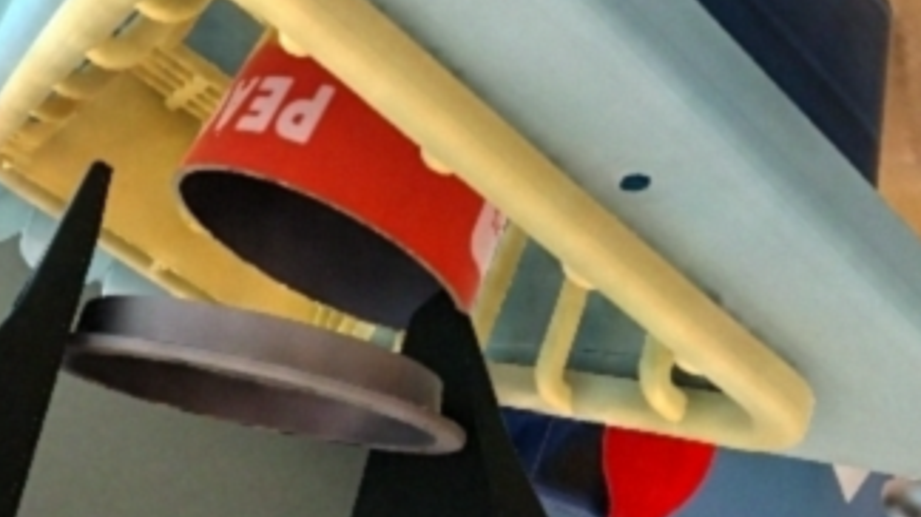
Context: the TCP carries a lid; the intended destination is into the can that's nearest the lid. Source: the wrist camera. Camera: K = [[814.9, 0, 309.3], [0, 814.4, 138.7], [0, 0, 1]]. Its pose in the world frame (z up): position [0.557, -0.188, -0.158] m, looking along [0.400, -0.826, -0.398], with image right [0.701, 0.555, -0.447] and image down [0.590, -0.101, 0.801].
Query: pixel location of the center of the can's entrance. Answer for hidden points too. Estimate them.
(314, 255)
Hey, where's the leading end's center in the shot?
(262, 352)
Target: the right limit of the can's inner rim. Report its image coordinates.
(452, 328)
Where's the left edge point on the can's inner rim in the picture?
(179, 184)
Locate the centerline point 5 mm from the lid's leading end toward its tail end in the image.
(254, 383)
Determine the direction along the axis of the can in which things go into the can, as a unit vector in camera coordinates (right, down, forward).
[0.45, -0.80, 0.40]
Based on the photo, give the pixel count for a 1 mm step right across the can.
5.2
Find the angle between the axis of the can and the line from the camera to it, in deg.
74°
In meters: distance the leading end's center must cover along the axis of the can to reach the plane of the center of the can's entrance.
0.024 m
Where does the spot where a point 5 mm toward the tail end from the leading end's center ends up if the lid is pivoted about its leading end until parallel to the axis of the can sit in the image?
(247, 380)
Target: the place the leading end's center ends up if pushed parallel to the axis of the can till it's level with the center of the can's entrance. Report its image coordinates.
(326, 227)
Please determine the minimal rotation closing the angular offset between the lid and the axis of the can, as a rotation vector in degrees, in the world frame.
[9, -12, 0]
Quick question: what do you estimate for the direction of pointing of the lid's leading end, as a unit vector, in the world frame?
[-0.21, -0.15, -0.97]
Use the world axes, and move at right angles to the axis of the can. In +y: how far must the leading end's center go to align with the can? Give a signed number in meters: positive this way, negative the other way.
-0.016
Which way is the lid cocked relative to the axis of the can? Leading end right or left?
left
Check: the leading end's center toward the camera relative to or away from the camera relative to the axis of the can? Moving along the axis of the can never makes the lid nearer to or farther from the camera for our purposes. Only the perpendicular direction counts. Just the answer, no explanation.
toward
